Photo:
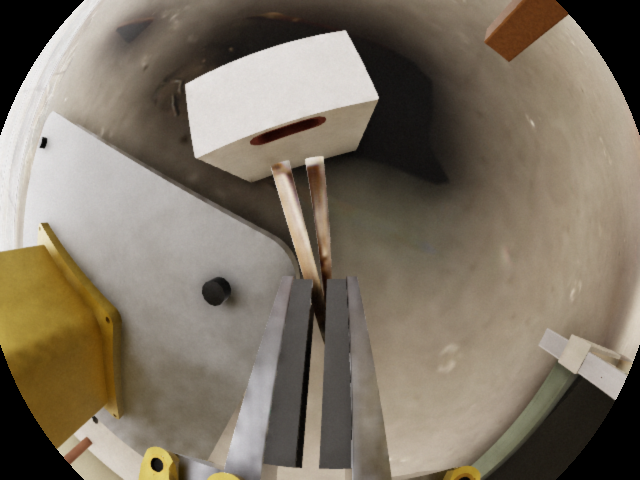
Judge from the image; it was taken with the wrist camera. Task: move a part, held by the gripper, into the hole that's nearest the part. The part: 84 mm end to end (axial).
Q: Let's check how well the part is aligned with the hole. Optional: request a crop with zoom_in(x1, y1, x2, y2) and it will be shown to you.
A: zoom_in(170, 80, 450, 360)
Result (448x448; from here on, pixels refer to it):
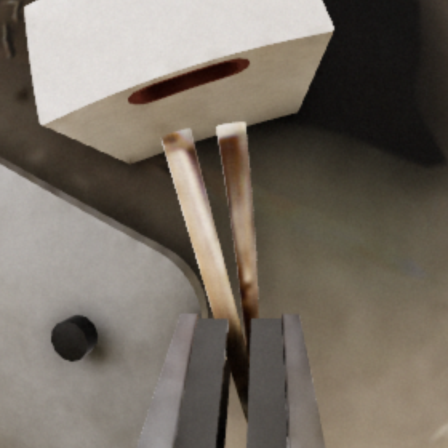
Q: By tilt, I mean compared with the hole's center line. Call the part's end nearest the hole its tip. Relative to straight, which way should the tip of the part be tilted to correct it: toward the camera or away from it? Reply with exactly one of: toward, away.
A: away
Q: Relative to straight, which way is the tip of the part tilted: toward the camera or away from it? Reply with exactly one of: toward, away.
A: toward
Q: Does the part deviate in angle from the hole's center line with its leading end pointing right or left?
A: right
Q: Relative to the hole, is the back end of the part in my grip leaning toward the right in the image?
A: No
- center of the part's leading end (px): (201, 126)
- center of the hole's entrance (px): (188, 81)
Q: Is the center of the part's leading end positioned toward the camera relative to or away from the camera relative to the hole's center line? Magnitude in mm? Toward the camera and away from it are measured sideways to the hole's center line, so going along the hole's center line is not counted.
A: away, 2 mm
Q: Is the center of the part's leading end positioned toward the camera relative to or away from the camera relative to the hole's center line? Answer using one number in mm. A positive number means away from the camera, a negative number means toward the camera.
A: 2
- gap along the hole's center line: 12 mm
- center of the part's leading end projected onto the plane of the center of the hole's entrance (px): (189, 84)
